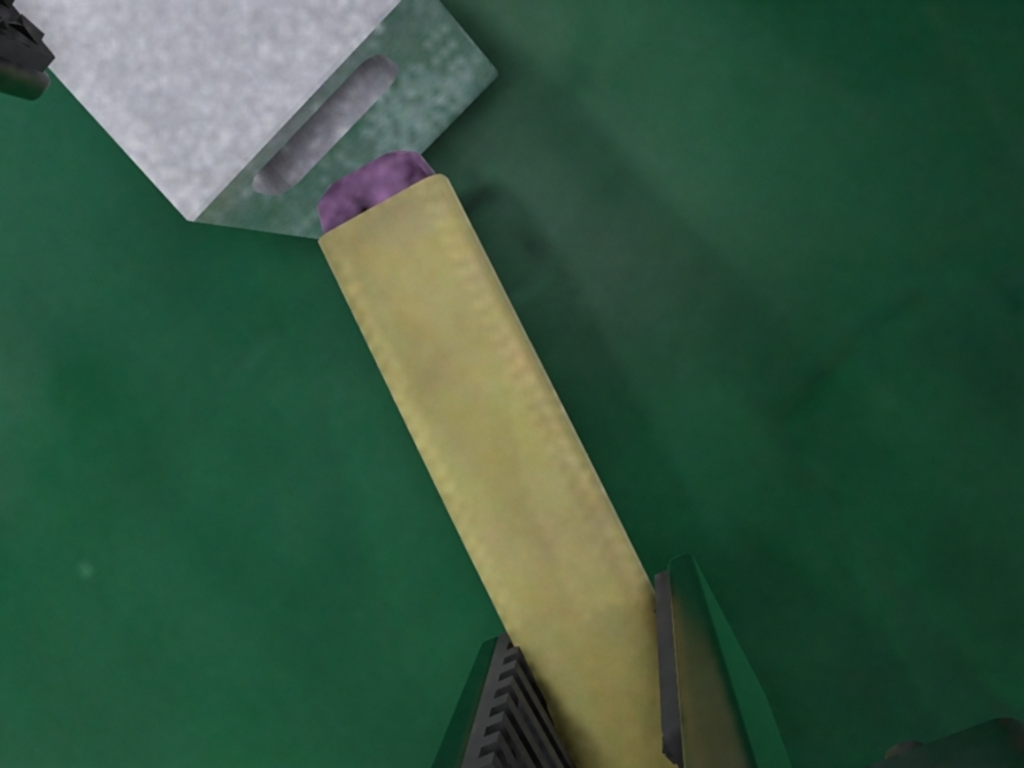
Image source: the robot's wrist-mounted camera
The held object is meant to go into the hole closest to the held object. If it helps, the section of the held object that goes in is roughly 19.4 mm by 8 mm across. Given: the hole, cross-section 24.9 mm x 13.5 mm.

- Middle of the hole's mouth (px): x=326, y=128
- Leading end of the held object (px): x=364, y=171
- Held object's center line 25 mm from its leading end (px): x=445, y=336
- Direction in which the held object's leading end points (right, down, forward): [-0.44, -0.89, 0.06]
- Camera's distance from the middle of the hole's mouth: 14.0 cm
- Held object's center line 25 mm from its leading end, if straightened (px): x=489, y=307
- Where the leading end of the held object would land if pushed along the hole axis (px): x=328, y=132

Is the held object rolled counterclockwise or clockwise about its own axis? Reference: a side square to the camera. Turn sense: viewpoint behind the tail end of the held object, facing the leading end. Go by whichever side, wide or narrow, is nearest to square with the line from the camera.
Counterclockwise

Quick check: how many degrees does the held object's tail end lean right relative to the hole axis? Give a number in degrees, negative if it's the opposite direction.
-16.1

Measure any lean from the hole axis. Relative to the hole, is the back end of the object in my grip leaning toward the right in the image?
No

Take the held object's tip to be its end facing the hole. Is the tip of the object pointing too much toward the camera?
No

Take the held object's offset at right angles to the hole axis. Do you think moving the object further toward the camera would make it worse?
No

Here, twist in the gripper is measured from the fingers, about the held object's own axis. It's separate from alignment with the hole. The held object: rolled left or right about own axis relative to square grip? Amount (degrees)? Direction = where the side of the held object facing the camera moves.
2.8° right
